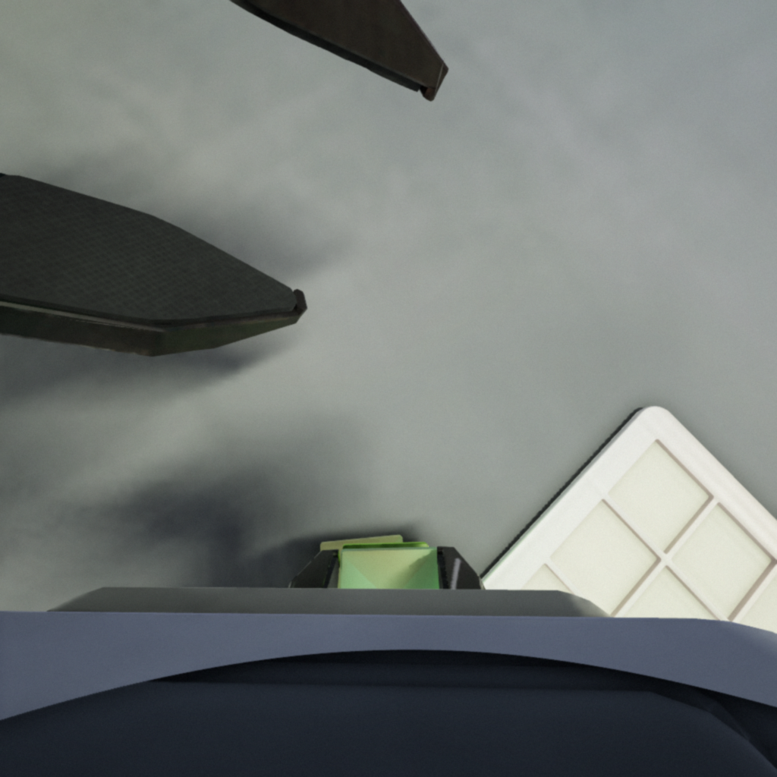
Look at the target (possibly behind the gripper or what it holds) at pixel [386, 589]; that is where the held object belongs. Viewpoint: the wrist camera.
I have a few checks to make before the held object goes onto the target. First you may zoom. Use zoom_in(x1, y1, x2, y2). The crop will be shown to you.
zoom_in(300, 500, 470, 670)
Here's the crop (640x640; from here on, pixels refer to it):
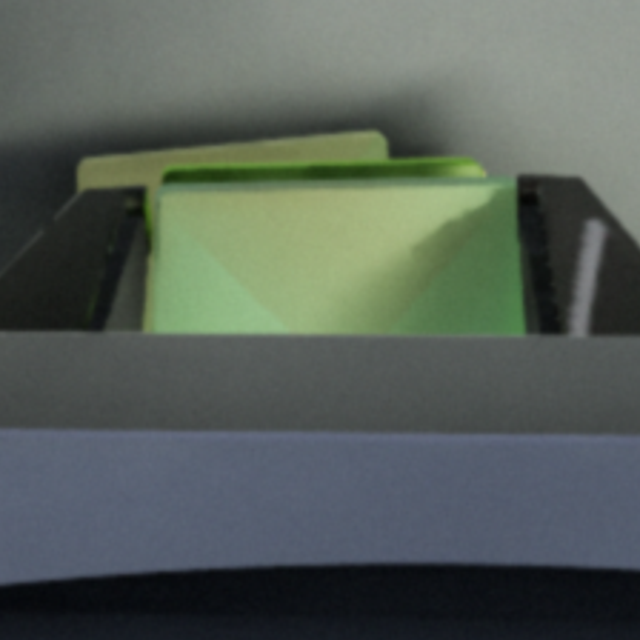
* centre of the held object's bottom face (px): (336, 367)
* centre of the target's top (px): (325, 337)
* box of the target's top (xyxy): [158, 159, 494, 524]
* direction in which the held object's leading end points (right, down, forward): [-0.14, 0.09, 0.99]
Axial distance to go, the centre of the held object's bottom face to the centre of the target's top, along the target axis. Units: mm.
Can't tell exactly when looking along the axis: about 10 to 26 mm. A side view would help.
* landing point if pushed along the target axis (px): (316, 319)
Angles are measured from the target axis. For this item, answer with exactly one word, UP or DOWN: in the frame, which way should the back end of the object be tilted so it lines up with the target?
UP
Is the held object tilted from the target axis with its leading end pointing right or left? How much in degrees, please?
left, 2°
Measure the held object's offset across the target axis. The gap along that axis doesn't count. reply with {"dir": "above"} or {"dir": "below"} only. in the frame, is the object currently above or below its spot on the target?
{"dir": "above"}
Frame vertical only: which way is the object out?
Toward the top
